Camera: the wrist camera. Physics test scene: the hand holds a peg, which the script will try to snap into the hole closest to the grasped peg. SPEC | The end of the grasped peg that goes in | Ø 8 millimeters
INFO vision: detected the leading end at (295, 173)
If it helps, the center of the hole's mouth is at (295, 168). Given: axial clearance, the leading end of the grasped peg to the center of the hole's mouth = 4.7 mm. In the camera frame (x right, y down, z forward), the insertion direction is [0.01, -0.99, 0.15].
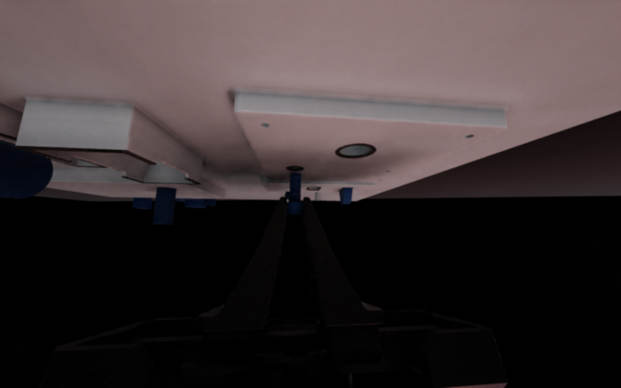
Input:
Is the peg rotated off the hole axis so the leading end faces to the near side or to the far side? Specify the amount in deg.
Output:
2 degrees to the near side
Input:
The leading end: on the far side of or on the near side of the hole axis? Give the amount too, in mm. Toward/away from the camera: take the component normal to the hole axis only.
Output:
Can't tell exactly from this view: probably between 11.0 mm to the near side and 1.0 mm to the far side. I'd look again from closer, or from another side.
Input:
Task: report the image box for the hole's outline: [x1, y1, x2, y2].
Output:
[289, 166, 301, 170]
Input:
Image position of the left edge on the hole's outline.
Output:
(289, 168)
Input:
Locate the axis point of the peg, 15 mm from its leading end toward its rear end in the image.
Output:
(295, 195)
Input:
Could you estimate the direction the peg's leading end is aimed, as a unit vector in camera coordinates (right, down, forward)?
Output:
[0.01, -0.99, 0.12]
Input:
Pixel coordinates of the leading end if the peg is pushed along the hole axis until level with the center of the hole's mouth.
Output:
(295, 167)
